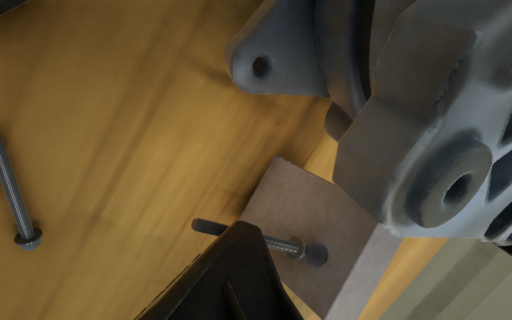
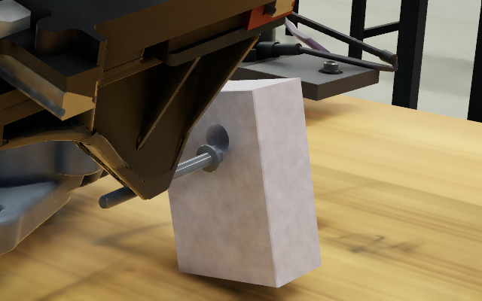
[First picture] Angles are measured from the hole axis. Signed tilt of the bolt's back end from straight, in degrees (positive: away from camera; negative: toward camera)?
+4°

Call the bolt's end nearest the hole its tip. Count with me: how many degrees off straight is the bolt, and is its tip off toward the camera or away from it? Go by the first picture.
4 degrees, toward the camera.

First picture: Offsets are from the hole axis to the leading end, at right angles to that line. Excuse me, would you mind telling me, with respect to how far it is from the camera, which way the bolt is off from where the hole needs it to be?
Too far from the camera

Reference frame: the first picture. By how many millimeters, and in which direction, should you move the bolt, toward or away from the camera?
6 mm toward the camera

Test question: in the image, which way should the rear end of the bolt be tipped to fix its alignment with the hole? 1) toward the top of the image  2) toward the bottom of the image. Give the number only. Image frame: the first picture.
1
